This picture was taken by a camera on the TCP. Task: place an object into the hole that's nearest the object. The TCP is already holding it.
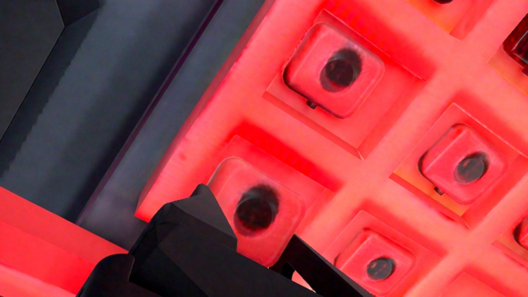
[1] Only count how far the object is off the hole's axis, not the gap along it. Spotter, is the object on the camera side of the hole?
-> Yes

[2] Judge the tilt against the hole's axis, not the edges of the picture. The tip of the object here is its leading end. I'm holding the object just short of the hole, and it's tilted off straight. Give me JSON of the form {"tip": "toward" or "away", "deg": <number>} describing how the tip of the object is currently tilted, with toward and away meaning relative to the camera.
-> {"tip": "away", "deg": 16}

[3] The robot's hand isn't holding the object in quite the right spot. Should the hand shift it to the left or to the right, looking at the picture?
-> It should shift it to the right.

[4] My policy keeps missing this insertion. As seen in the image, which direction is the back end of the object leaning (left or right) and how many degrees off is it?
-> Right, 12 degrees
